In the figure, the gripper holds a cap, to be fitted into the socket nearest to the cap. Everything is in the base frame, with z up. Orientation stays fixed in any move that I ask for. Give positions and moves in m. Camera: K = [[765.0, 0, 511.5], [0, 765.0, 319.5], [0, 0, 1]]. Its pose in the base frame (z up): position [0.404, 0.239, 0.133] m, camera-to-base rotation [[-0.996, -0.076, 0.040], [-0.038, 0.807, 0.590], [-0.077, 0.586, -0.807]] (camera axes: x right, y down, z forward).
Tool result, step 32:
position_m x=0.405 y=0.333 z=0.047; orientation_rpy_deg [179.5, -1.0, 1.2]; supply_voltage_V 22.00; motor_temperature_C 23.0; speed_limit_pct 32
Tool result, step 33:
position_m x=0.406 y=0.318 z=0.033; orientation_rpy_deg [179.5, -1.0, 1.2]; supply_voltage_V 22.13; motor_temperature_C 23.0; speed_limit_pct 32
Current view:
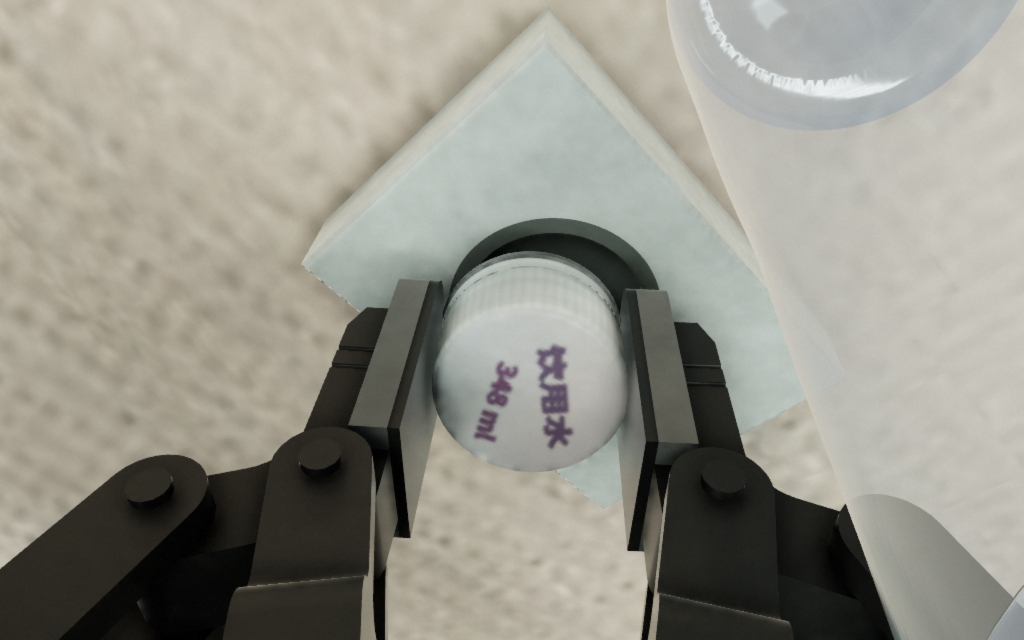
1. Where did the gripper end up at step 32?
x=0.405 y=0.333 z=0.047
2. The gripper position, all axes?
x=0.406 y=0.318 z=0.033
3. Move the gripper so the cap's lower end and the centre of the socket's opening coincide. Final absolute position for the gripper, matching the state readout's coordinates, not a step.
x=0.402 y=0.320 z=0.023
